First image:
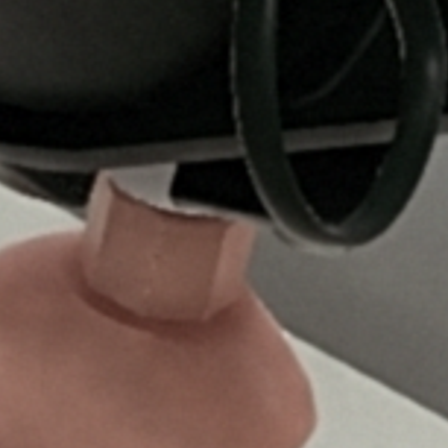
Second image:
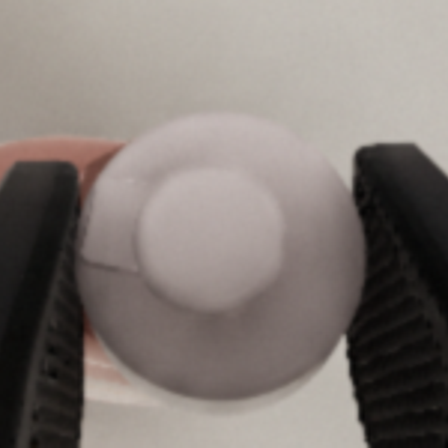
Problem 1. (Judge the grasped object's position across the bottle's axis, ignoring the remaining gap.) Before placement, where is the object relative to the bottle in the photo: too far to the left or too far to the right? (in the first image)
It's too far to the right.
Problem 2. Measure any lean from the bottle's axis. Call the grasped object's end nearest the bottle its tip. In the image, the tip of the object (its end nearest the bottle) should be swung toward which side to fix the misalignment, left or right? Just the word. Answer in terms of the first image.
left
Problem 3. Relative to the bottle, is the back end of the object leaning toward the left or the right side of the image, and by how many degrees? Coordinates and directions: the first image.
Toward the left side, 8 degrees
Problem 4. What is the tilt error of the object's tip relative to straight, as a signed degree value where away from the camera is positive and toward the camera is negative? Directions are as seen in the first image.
-7°
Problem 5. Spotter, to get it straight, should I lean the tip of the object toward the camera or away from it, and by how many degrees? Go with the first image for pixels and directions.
Away from the camera, 7°
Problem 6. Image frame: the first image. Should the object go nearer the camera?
No
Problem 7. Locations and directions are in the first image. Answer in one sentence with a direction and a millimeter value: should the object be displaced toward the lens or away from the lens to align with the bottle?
It should be displaced 7 mm away from the lens.
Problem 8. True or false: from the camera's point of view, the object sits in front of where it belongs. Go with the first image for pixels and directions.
True
